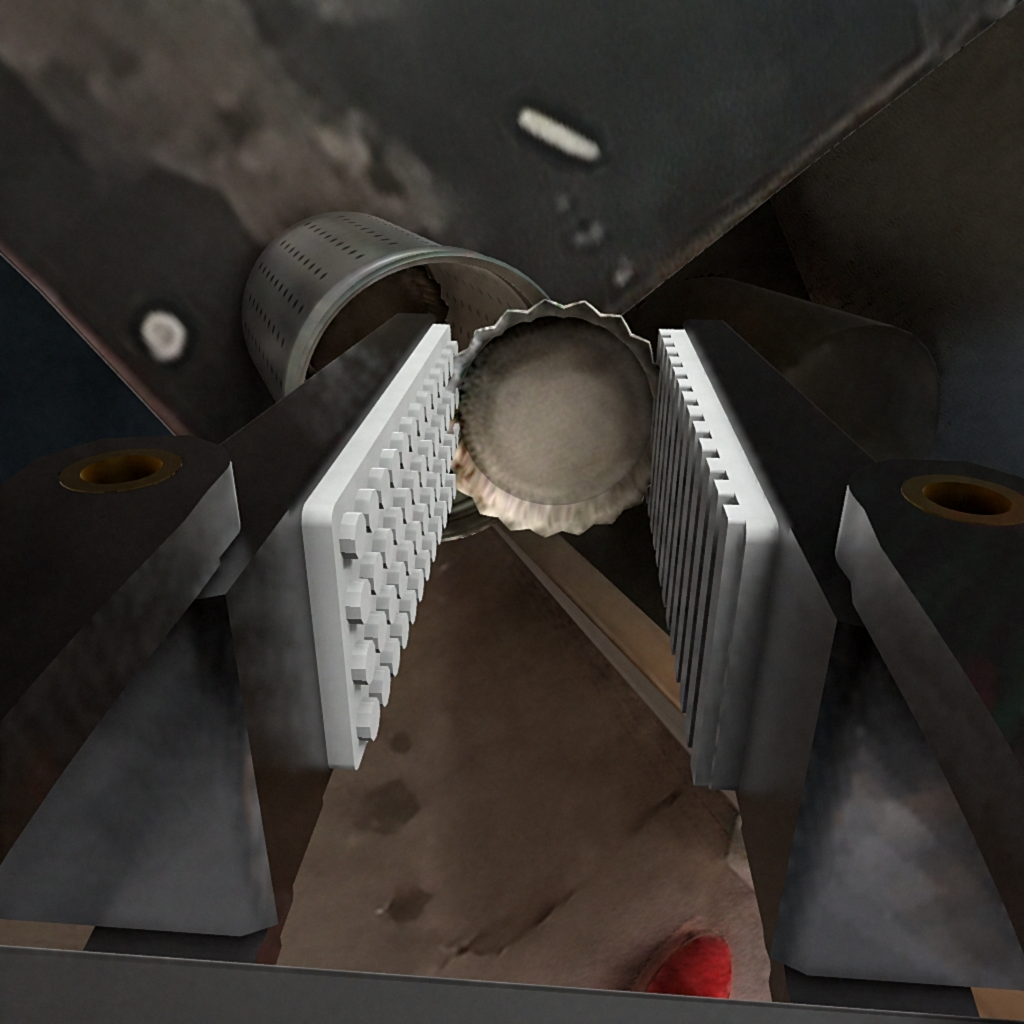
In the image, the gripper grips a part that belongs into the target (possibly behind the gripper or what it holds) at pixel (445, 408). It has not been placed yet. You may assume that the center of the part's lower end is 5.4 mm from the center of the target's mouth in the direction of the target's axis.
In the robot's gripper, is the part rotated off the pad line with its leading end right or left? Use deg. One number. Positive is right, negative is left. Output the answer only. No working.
0
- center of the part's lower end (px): (555, 411)
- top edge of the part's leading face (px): (557, 308)
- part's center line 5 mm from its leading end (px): (553, 423)
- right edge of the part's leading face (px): (657, 411)
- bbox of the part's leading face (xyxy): [455, 309, 656, 504]
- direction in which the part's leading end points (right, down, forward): [0.07, -0.40, 0.91]
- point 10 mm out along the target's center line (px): (474, 434)
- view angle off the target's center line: 27°
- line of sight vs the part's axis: 17°
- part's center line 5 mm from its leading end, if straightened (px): (573, 424)
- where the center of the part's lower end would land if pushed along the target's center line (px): (536, 398)
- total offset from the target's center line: 12.6 mm
